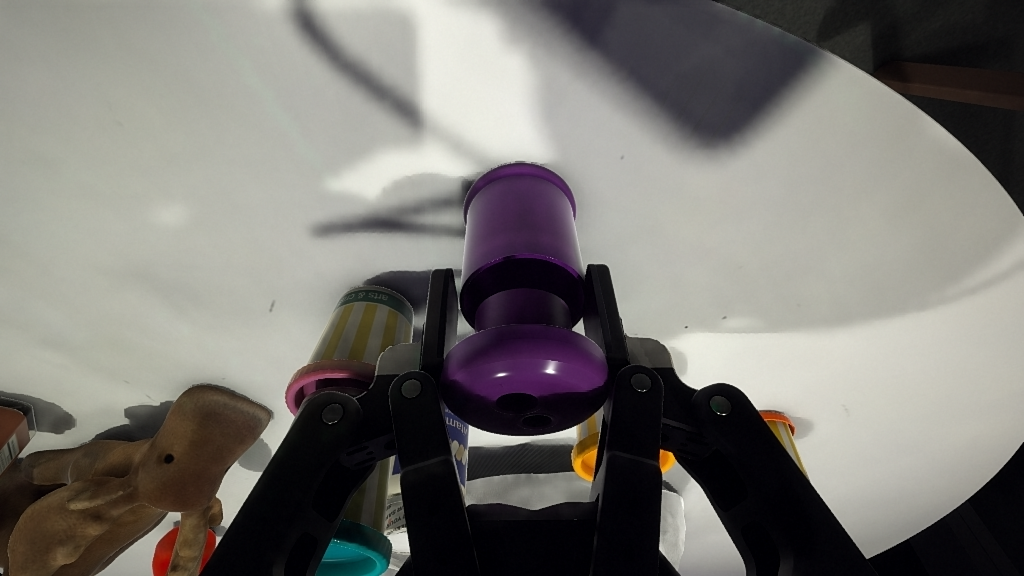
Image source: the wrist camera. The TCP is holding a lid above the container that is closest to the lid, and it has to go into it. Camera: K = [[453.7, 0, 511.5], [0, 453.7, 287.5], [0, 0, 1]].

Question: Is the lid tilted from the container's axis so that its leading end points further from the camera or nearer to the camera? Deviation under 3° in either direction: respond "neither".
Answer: nearer
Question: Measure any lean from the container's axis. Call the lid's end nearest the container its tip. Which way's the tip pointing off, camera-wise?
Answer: Toward the camera.
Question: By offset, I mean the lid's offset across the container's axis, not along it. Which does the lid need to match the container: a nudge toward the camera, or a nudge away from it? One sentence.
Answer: It needs a nudge away from the camera.
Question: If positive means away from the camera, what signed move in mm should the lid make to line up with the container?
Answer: +4.9 mm
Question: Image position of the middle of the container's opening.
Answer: [523, 304]
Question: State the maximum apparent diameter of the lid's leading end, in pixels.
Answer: 95
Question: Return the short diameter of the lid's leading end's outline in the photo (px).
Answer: 56
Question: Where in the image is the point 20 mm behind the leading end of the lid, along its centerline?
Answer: [524, 377]
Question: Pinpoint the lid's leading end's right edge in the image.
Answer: [570, 316]
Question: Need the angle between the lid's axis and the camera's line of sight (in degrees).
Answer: 54
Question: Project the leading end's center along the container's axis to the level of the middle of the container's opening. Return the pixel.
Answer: [521, 293]
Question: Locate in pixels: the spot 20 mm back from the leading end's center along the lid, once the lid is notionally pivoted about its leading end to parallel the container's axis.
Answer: [525, 372]
